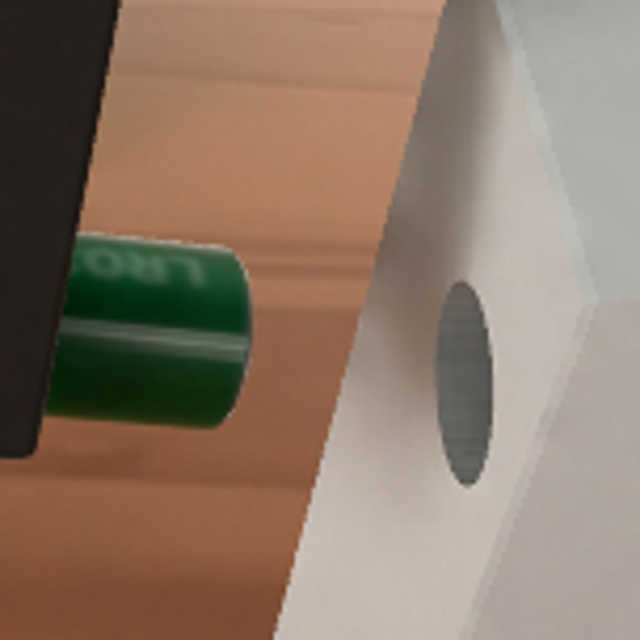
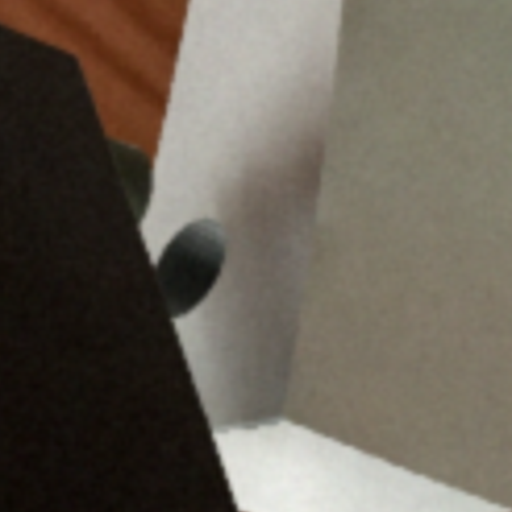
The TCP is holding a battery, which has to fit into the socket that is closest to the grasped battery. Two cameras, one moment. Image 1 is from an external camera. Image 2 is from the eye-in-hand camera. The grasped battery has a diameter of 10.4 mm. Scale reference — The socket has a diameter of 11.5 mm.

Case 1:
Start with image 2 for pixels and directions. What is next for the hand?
Swing the battery's back end 9 deg up in the image and 5 deg away from the camera, pivoting on its leading end. Move the battery 3.2 mm down in the image and 3.3 mm away from the camera. Then push it straight in.
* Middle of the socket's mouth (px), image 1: (463, 383)
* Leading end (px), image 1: (224, 339)
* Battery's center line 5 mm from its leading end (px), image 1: (140, 331)
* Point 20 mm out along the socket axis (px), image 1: (109, 394)
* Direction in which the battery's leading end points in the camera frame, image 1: [0.94, 0.08, 0.32]
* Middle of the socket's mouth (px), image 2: (186, 268)
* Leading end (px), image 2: (122, 198)
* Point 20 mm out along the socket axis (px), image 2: (33, 188)
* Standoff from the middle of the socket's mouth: 12.8 mm
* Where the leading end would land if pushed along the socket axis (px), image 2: (218, 249)
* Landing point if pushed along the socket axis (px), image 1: (444, 333)
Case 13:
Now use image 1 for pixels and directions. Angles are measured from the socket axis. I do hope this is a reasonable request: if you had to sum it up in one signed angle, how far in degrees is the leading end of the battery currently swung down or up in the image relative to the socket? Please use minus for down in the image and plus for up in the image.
-6°
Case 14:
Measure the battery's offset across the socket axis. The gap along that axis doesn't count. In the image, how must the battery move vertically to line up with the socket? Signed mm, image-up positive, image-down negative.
-2.8 mm
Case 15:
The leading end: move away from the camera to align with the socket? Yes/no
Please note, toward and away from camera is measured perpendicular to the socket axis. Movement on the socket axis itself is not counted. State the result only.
No
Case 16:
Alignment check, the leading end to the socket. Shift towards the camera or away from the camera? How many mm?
3.7 mm towards
